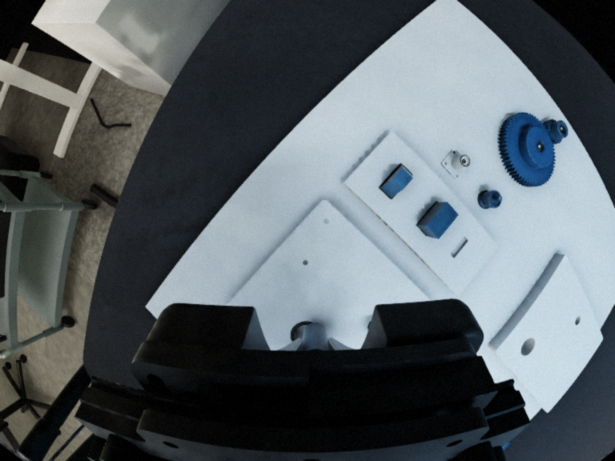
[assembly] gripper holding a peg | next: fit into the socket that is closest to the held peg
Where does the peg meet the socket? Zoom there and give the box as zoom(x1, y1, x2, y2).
zoom(270, 300, 370, 400)
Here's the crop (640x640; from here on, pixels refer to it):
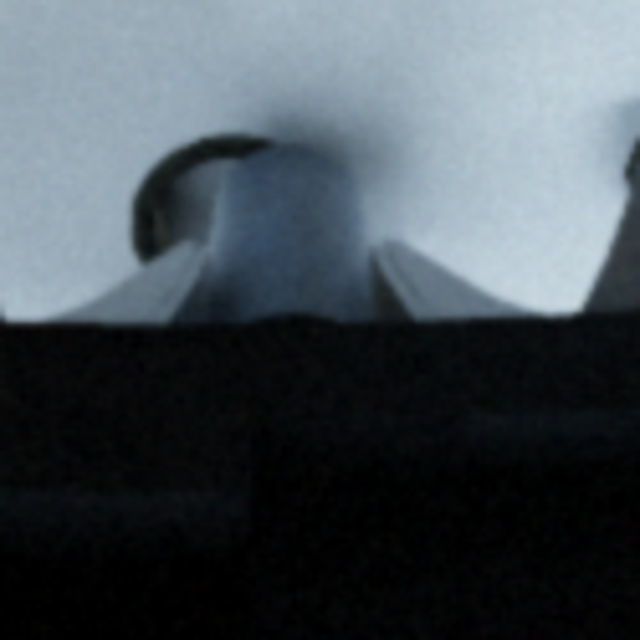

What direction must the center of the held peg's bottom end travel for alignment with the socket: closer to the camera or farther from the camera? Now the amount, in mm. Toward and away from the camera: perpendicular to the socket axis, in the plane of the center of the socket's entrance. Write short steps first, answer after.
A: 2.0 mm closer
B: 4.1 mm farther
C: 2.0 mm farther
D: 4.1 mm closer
Leading end at [290, 213], socket at [232, 229]
Gap along the axis ≈ 3.9 mm
Pushed straight in, it lands at [290, 198]
Its miss has a component of 33.6 px closer to the camera
Scale that way ≈ 8.27 px/mm
Offset = 33.6 / 8.27 = 4.1 mm
=> B

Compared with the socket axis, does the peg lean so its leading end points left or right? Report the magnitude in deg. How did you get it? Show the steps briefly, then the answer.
Leading end at [290, 213]
30 mm back along its center line: [291, 316]
If it were straight, that would be at [289, 346]
The difference has a component of 0.3 px right
At about 11.14 px/mm, that's 0.3 / 11.14 = 0.0 mm
Its back end leans asin(0.0 / 30) = 0° that way
=> 0 degrees

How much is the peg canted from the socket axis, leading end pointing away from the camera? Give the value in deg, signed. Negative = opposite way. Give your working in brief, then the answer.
If it were straight, the peg would be seen about 24° from end-on
It's seen about 19° from end-on
Its back end leans 24 - 19 = 5° closer to the camera, so its leading end points farther from the camera
=> +5

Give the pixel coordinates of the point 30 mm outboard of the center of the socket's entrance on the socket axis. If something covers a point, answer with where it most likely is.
[222, 361]

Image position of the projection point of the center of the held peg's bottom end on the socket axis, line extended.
[231, 244]
